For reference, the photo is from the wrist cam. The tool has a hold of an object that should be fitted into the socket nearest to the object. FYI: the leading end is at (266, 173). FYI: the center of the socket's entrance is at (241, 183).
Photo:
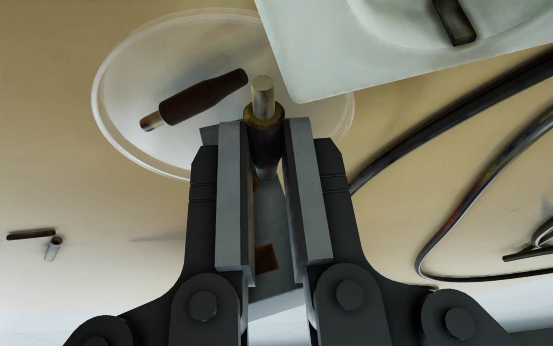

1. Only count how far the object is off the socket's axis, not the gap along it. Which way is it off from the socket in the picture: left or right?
Right

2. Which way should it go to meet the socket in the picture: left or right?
Left

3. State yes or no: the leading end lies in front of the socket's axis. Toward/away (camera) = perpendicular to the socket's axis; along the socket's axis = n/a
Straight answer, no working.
yes

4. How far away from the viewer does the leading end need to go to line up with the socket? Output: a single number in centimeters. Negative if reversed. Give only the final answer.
0.2
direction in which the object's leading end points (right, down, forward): [0.00, 0.53, 0.85]
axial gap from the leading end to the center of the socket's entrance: 0.9 cm

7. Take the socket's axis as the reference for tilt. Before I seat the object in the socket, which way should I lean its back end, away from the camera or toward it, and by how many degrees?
Toward the camera, by 2 degrees.

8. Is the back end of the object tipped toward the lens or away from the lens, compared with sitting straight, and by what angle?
Away from the lens, 2°
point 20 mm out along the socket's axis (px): (236, 150)
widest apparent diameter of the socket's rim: 33 px
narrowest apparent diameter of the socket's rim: 28 px
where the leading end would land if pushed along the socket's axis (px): (266, 186)
